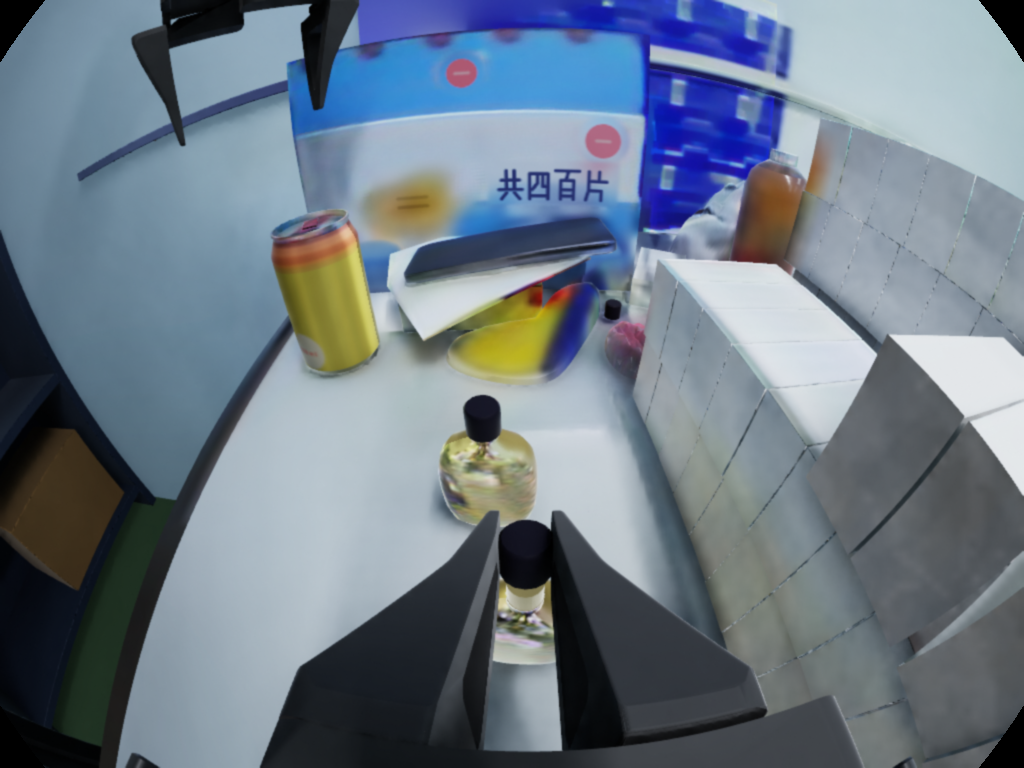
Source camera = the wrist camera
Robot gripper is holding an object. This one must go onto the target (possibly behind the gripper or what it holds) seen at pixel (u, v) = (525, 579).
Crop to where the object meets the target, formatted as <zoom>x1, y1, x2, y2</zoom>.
<zoom>480, 510, 580, 610</zoom>
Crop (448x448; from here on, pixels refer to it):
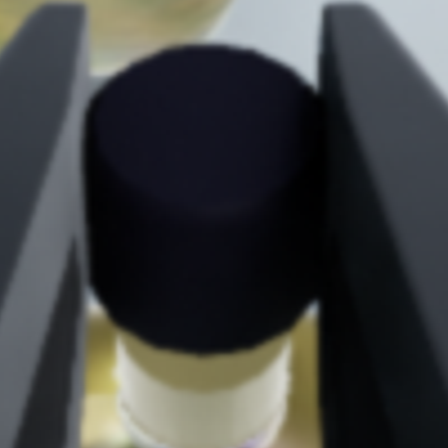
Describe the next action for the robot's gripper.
Tilt the object's back end 13° towards the camera, pivoting on its leading end. Shift the object 1.9 mm towards the camera. Then slide it straight on.
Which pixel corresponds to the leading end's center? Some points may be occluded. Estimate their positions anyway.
(205, 265)
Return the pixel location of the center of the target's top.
(204, 311)
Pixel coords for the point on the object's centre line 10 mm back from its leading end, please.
(207, 165)
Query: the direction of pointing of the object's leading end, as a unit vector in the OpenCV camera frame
[0.01, 0.89, 0.45]
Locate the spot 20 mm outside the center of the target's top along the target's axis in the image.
(206, 171)
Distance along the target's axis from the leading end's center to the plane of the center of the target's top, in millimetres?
3.2 mm
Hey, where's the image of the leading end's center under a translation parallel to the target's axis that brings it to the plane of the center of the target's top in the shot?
(205, 285)
